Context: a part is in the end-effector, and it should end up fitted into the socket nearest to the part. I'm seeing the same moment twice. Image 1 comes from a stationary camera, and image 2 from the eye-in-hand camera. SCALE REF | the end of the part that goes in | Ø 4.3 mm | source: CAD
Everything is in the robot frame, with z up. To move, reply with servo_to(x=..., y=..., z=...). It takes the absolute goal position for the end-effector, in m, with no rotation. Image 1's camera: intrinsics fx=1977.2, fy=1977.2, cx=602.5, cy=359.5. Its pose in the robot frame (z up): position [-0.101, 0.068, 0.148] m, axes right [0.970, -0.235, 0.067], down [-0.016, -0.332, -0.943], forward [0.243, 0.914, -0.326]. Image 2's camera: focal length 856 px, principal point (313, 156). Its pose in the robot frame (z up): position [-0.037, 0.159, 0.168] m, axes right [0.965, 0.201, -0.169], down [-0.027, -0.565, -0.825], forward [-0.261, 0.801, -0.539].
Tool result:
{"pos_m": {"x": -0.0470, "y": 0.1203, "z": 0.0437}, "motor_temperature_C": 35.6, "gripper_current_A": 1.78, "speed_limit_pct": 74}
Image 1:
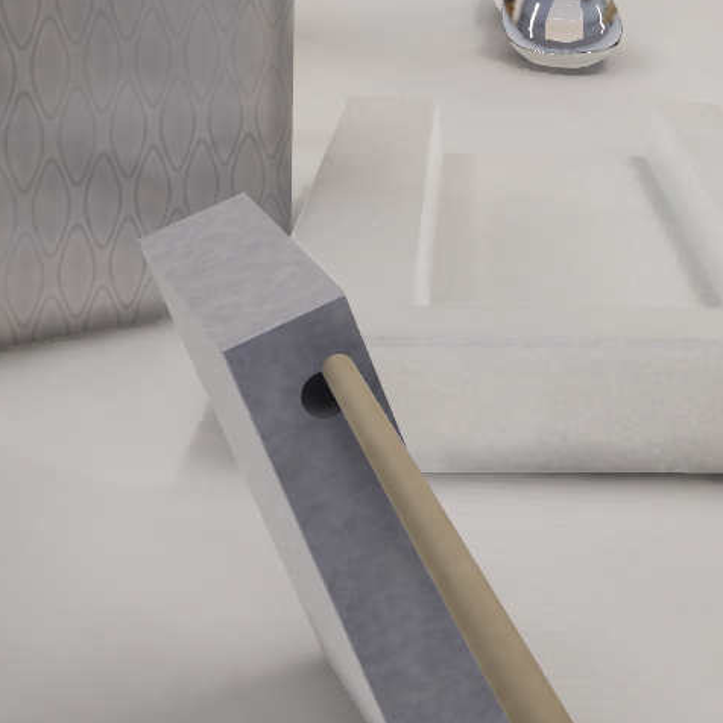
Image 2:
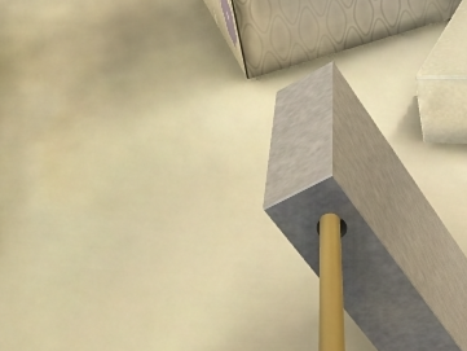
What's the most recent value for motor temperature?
35.6 C
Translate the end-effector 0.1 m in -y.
servo_to(x=-0.0470, y=0.0203, z=0.0437)
